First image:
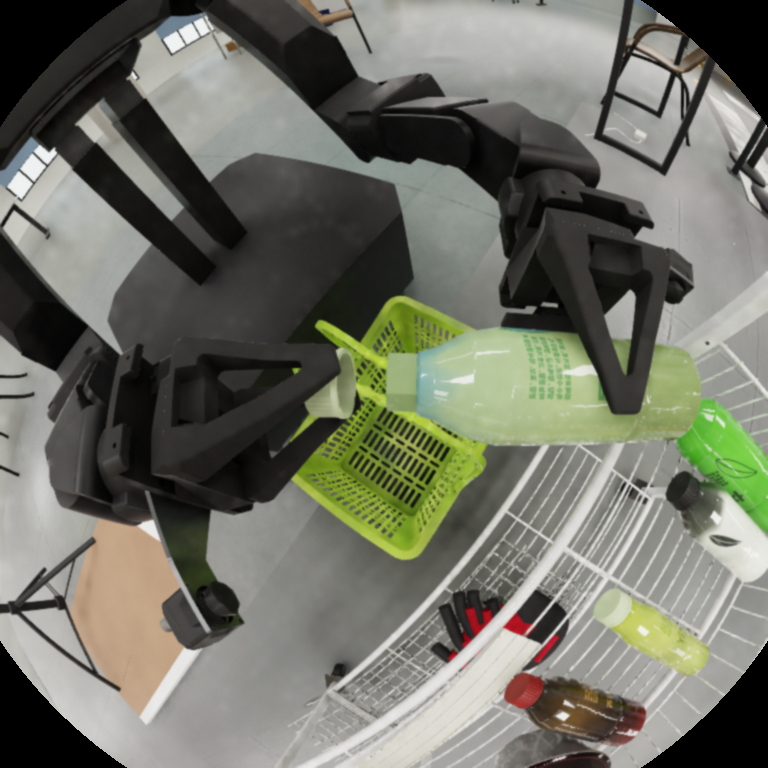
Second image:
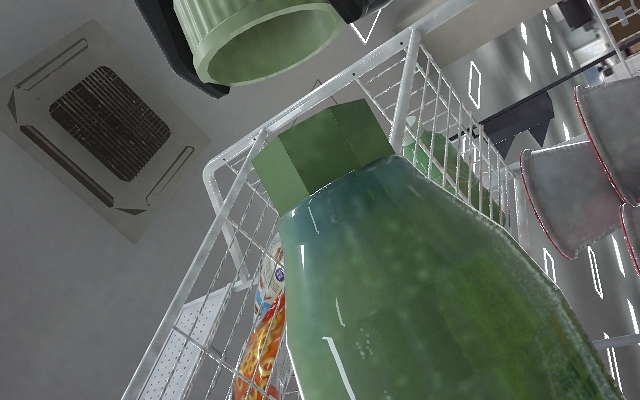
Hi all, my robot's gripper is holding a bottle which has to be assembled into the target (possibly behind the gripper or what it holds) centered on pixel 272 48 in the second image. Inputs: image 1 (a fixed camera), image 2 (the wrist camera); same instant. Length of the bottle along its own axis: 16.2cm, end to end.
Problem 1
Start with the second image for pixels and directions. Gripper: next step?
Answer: Tilt the bottle's rear end 5° to the left, pivoting on its leading end. Then guide it straight in.
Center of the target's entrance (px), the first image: (346, 383)
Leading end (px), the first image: (388, 382)
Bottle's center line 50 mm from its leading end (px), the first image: (499, 386)
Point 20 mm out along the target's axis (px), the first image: (389, 382)
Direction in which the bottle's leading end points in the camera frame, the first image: [-1.00, -0.03, 0.09]
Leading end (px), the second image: (309, 134)
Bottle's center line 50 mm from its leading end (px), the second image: (434, 358)
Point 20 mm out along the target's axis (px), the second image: (311, 137)
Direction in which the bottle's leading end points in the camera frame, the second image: [-0.48, -0.87, 0.10]
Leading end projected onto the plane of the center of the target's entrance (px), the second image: (272, 48)
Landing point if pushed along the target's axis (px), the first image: (346, 383)
